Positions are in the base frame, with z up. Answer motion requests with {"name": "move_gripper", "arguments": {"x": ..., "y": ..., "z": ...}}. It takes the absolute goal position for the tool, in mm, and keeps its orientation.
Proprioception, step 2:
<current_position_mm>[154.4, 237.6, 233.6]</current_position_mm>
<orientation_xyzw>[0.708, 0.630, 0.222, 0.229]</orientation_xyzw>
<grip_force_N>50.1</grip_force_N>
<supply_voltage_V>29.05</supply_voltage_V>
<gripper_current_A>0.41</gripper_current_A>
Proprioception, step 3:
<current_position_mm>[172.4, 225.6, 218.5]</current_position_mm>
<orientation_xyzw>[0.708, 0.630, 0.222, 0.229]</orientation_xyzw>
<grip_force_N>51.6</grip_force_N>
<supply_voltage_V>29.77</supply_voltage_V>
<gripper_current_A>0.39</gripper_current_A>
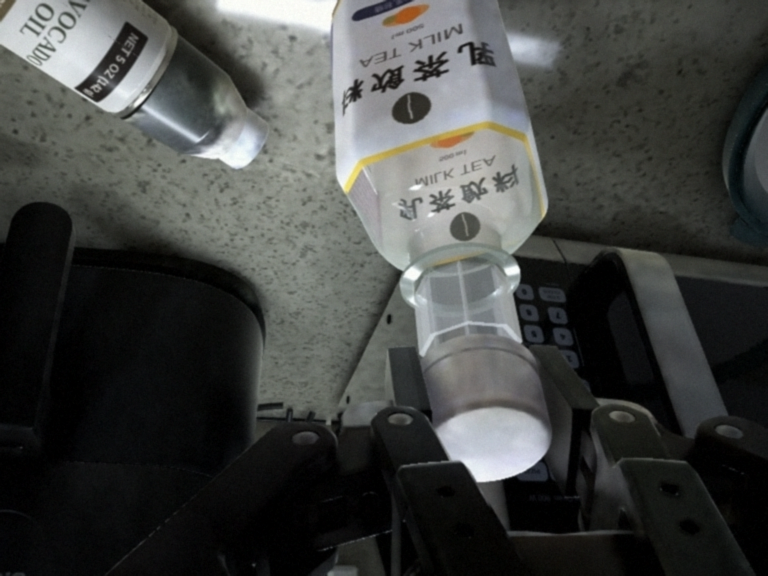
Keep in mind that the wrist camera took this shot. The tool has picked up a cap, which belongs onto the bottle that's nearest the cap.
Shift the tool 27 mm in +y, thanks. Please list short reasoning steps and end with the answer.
Now at [172.4, 225.6, 218.5]
Move by [0.0, 27.0, 0.0]
x: 172.4 + 0.0 = 172.4
y: 225.6 + 27.0 = 252.6
z: 218.5 + 0.0 = 218.5
Final answer: {"name": "move_gripper", "arguments": {"x": 172.4, "y": 252.6, "z": 218.5}}
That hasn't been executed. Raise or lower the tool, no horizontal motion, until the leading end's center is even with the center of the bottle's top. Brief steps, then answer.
Now at [172.4, 225.6, 218.5]
Move by [0.0, 0.0, -6.2]
x: 172.4 + 0.0 = 172.4
y: 225.6 + 0.0 = 225.6
z: 218.5 - 6.2 = 212.3
Final answer: {"name": "move_gripper", "arguments": {"x": 172.4, "y": 225.6, "z": 212.3}}
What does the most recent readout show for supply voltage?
29.77 V
